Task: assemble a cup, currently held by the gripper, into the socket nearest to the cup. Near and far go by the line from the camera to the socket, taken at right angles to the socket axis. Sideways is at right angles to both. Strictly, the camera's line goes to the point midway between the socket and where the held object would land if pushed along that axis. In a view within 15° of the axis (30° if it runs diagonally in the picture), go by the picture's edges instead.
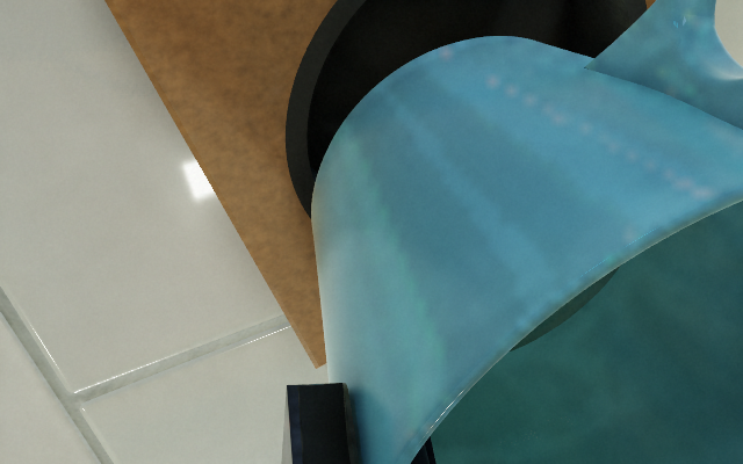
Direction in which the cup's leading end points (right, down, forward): [-0.35, -0.58, 0.74]
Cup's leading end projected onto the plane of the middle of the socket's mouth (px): [434, 151]
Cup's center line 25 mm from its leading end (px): [518, 254]
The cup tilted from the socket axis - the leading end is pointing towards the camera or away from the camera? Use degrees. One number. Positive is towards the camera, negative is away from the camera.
-1
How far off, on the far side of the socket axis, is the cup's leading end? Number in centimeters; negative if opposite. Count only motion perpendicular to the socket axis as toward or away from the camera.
+0.04
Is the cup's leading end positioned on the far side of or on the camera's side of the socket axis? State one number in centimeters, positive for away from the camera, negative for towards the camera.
+0.04
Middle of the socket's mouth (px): [477, 111]
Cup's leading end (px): [457, 179]
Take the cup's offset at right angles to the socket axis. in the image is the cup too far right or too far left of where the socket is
too far left
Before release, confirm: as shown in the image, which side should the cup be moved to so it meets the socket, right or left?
Right
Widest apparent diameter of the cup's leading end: 311 px
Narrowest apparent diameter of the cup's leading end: 227 px
